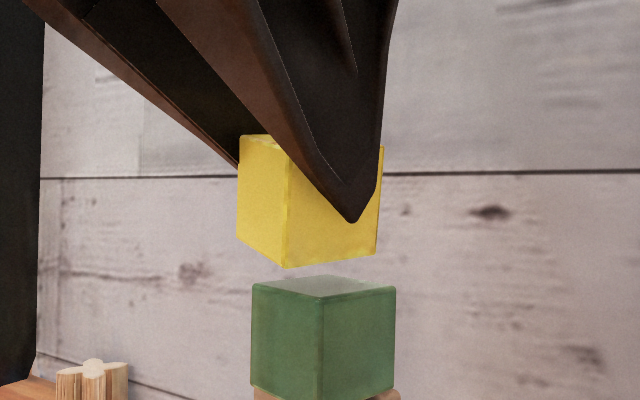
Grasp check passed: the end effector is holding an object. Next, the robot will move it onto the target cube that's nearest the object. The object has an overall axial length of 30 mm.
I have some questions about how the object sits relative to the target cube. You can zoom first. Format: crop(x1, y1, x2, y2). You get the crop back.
crop(140, 100, 440, 400)
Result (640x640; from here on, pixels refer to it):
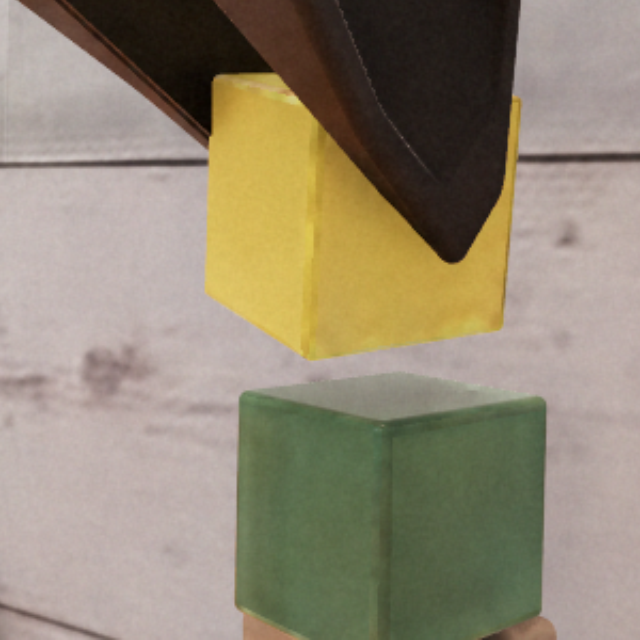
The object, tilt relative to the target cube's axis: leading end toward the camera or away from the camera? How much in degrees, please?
12° away
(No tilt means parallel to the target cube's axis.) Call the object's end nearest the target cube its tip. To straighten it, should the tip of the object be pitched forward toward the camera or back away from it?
The tip should be pitched forward toward the camera.
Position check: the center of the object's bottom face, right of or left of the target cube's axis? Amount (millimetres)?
6 mm left
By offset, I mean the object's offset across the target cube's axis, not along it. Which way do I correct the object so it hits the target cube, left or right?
right
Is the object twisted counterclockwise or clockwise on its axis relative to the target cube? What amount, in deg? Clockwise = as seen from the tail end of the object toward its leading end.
9° clockwise
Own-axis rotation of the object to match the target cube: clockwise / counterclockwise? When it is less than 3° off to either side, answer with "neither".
counterclockwise
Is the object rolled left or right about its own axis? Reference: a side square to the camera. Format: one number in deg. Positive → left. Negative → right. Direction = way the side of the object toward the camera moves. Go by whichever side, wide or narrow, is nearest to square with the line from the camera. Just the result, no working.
-32
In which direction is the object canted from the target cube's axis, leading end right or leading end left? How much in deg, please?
2° left
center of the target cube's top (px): [392, 392]
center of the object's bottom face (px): [350, 313]
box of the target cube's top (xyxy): [233, 368, 553, 424]
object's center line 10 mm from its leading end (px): [354, 238]
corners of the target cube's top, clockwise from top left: [233, 389], [399, 368], [553, 395], [382, 424]
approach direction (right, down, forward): [-0.02, 1.00, 0.00]
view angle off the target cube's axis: 80°
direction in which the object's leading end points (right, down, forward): [-0.06, 0.98, 0.20]
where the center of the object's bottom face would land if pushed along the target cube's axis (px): [349, 390]
